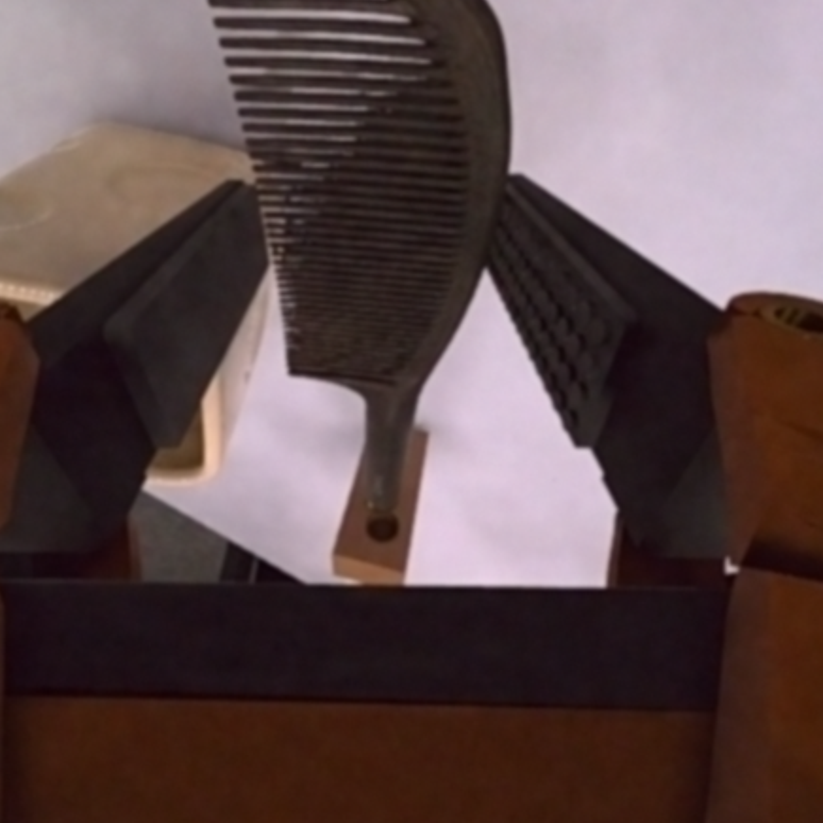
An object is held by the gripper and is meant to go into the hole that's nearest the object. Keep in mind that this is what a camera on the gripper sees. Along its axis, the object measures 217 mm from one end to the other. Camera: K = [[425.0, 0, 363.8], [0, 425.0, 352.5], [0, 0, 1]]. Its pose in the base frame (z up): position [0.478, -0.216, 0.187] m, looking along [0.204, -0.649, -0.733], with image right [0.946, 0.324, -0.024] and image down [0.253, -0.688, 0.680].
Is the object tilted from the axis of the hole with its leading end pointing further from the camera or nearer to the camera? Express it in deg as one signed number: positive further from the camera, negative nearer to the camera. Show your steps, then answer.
Leading end at (381, 497)
50 mm back along its center line: (386, 455)
If it were straight, that would be at (385, 443)
The difference has a component of 11.9 px nearer to the camera
At about 1.87 px/mm, that's 11.9 / 1.87 = 6.4 mm
Its tail end leans asin(6.4 / 50) = 7° that way, so its leading end points further from the camera
Answer: 7

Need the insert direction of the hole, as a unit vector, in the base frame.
[0.32, -0.95, 0.00]

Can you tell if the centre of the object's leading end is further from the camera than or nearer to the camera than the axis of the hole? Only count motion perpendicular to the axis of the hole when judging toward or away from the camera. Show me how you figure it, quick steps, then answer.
Leading end at (381, 497), hole at (382, 525)
Gap along the axis ≈ 25.9 mm
Pushed straight in, it lands at (379, 520)
Its miss has a component of 4.9 px further from the camera
Scale that way ≈ 1.69 px/mm
Offset = 4.9 / 1.69 = 2.9 mm
Answer: Further

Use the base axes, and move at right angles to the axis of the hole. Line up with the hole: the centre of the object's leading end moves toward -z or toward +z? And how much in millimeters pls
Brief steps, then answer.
Move to the right ≈ 1.6 mm, along [0.95, 0.32, 0.08]
Move further from the camera ≈ -2.9 mm, along [0.07, 0.02, -1.00]
z: 1.6 × 0.08 + -2.9 × -1.0 = 3.0 mm
Answer: +z, 3.0 mm

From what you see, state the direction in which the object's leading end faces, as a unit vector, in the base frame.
[0.31, -0.94, -0.13]

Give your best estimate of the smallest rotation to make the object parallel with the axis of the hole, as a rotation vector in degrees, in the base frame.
[-7, -2, 0]
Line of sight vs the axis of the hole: 25°
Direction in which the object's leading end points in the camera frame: [-0.01, 0.64, 0.77]
